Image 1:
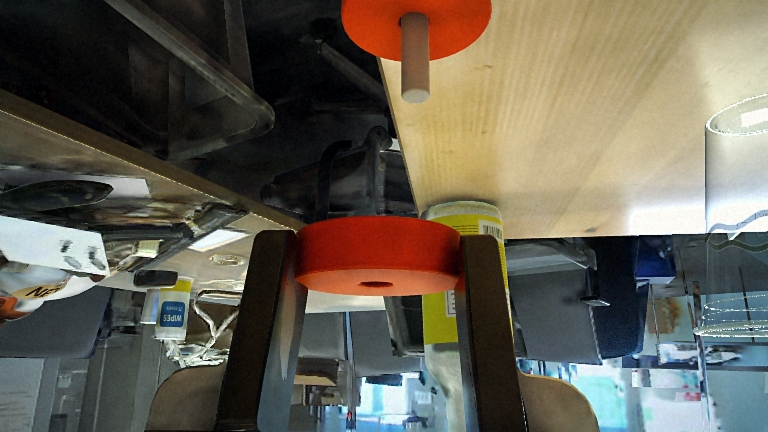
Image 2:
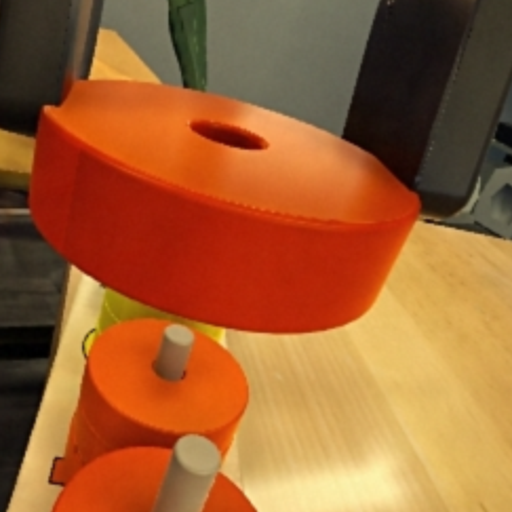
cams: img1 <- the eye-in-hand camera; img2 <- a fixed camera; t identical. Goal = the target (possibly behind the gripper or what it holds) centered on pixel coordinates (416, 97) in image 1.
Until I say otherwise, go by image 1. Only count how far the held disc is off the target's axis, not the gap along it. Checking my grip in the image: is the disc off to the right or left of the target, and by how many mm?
Left, 9 mm

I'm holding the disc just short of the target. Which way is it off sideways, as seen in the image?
Left.

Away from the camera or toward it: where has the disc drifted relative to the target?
Away from it

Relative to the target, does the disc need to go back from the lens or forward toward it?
Forward toward the lens, 2 mm.
